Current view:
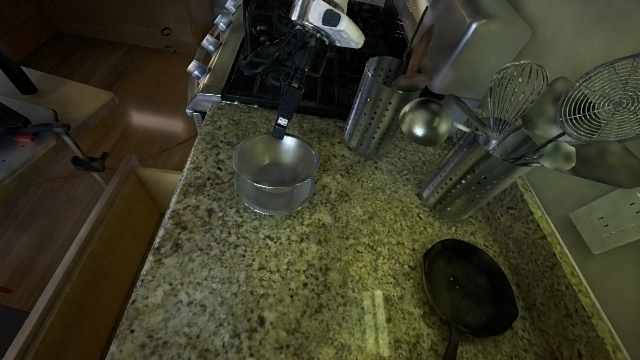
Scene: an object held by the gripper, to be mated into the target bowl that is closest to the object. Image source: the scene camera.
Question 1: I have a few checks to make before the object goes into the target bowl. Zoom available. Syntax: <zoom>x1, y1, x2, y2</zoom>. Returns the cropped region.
<zoom>210, 90, 360, 240</zoom>
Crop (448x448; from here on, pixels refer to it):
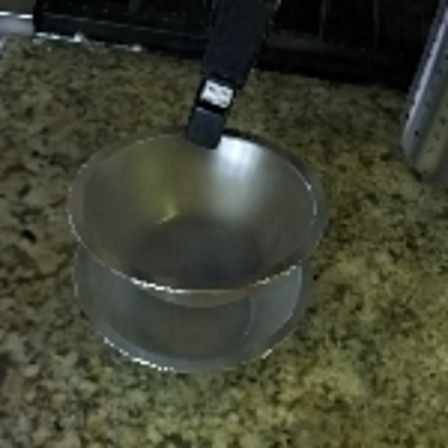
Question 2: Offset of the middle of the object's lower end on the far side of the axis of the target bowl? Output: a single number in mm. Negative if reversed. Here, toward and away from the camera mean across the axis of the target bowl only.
0.5
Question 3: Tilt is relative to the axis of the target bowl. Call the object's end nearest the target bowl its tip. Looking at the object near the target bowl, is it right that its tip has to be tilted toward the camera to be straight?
No
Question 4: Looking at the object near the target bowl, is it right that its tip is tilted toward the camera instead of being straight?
Yes
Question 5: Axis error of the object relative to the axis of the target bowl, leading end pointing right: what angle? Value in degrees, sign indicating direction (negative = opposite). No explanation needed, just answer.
2.5
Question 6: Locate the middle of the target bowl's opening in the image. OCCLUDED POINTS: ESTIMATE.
(196, 267)
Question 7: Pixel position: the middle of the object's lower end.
(200, 261)
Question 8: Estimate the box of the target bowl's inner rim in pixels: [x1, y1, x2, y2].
[86, 188, 300, 360]
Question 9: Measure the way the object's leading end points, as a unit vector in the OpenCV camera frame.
[-0.13, 0.71, 0.70]
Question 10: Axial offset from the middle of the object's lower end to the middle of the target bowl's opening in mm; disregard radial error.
Hard to tell at this size: probably 0 to 41 mm. A closer look would settle it.
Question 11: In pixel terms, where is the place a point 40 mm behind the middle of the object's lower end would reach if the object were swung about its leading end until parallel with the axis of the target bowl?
(203, 218)
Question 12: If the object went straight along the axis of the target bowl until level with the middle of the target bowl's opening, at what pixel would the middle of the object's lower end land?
(199, 267)
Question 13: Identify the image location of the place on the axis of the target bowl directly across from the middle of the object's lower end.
(197, 261)
